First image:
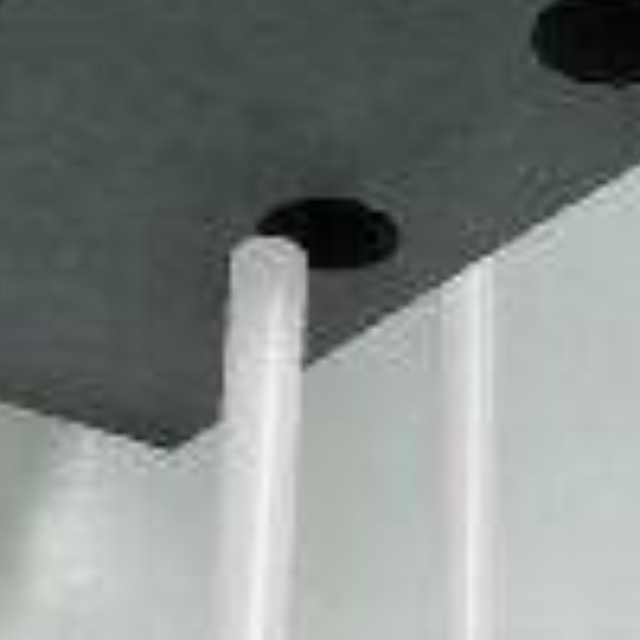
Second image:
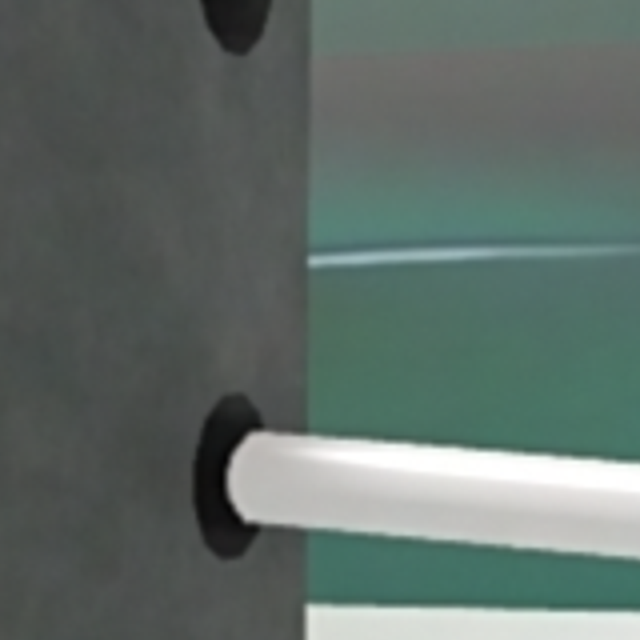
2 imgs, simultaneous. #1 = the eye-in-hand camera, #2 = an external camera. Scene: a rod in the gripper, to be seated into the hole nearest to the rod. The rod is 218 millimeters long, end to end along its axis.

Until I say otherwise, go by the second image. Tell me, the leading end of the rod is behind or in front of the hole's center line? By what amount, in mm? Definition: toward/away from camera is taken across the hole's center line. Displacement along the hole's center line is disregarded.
5 mm in front

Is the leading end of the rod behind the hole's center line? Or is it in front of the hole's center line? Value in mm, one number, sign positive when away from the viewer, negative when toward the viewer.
-5

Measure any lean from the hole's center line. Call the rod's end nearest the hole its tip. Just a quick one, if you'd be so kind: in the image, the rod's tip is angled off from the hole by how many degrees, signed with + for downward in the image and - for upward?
-2.7°

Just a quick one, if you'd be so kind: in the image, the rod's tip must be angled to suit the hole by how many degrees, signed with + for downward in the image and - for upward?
+2.7°
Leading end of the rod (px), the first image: [269, 247]
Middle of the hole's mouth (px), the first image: [328, 235]
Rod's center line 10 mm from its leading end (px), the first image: [261, 396]
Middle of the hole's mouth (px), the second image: [232, 476]
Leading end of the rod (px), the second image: [242, 475]
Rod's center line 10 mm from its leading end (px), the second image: [421, 491]
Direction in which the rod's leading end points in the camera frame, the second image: [-0.97, -0.08, 0.22]
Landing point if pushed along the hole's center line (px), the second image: [192, 473]
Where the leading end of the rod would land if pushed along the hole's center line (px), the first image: [272, 208]

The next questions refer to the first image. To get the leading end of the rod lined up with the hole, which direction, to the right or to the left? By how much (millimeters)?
4 mm right

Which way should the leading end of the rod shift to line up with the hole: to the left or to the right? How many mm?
4 mm right
